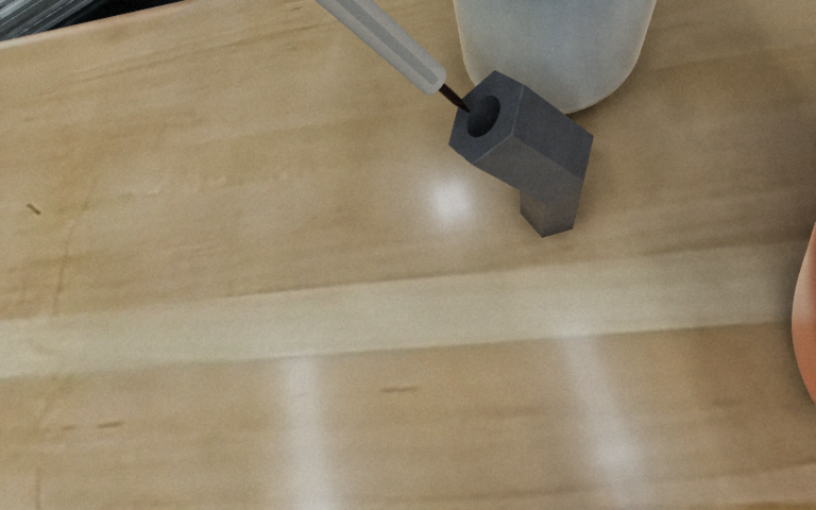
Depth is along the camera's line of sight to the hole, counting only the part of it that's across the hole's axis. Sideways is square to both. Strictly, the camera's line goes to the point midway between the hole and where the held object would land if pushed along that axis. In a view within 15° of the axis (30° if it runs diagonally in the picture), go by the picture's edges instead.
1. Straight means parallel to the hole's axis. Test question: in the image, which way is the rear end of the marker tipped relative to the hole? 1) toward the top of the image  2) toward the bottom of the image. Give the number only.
1
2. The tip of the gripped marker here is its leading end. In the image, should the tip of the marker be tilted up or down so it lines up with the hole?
up
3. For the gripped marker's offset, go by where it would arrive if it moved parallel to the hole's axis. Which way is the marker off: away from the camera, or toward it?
away
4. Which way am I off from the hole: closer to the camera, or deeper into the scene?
Deeper into the scene.
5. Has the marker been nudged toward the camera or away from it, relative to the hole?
Away from it
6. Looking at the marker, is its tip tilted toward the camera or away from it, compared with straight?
away
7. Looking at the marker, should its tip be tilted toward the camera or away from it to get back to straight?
toward
